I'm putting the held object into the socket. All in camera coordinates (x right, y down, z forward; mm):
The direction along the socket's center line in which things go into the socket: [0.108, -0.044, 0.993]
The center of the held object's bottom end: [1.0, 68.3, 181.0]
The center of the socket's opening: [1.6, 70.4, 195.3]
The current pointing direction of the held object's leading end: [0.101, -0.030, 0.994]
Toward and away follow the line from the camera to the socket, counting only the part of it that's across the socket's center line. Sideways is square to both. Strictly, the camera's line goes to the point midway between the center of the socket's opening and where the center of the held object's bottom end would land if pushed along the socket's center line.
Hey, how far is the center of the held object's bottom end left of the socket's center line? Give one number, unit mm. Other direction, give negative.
-0.3

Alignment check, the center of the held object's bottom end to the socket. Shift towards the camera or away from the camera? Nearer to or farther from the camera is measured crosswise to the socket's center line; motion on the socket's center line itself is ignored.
Away

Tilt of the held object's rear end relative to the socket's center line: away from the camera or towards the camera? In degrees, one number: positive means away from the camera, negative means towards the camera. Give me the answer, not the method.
-1
